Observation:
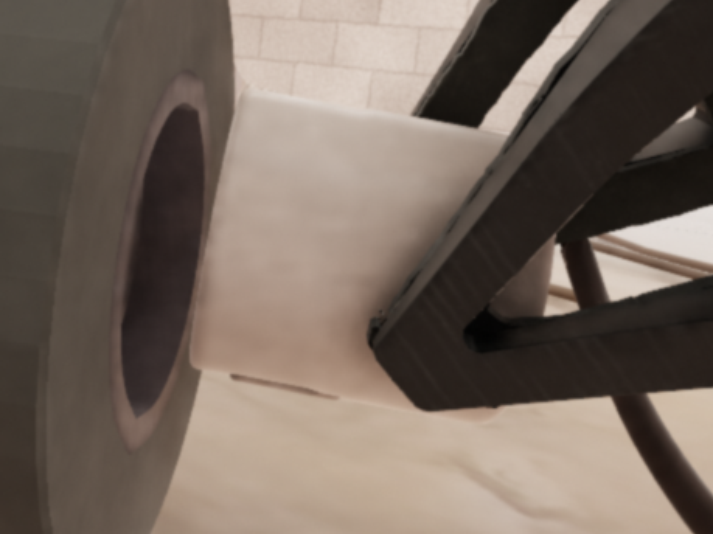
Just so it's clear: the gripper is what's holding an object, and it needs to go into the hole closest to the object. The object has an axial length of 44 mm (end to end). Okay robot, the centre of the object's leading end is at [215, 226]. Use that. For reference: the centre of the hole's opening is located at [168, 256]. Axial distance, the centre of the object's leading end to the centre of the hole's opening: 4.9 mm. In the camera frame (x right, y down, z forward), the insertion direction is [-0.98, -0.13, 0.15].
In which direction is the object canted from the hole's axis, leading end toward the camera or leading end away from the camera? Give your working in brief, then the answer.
If it were straight, the object would be seen about 80° from end-on
It's seen about 88° from end-on
Its tail end leans 88 - 80 = 8° away from the camera, so its leading end points toward the camera
Final answer: Toward
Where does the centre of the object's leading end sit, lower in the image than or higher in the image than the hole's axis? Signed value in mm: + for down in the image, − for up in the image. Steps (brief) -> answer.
Leading end at [215, 226], hole at [168, 256]
Gap along the axis ≈ 4.9 mm
Pushed straight in, it lands at [183, 221]
Its miss has a component of 36.7 px up in the image
Scale that way ≈ 6.95 px/mm
Offset = 36.7 / 6.95 = 5.3 mm
Final answer: -5.3
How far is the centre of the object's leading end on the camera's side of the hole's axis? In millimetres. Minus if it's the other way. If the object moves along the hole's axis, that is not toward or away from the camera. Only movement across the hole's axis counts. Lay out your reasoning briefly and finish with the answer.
Leading end at [215, 226], hole at [168, 256]
Gap along the axis ≈ 4.9 mm
Pushed straight in, it lands at [183, 221]
Its miss has a component of 9.7 px away from the camera
Scale that way ≈ 1.5 px/mm
Offset = 9.7 / 1.5 = 6.5 mm
Final answer: -6.5
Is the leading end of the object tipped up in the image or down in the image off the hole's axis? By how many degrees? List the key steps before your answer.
Leading end at [215, 226]
30 mm back along its center line: [417, 264]
If it were straight, that would be at [422, 254]
The difference has a component of 10.6 px down in the image
At about 6.94 px/mm, that's 10.6 / 6.94 = 1.5 mm
Its tail end leans asin(1.5 / 30) = 3° that way, so its leading end points up in the image
Final answer: Up, 3 deg
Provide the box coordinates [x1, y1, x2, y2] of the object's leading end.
[187, 86, 242, 367]
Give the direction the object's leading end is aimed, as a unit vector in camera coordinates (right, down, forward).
[-0.98, -0.19, 0.01]
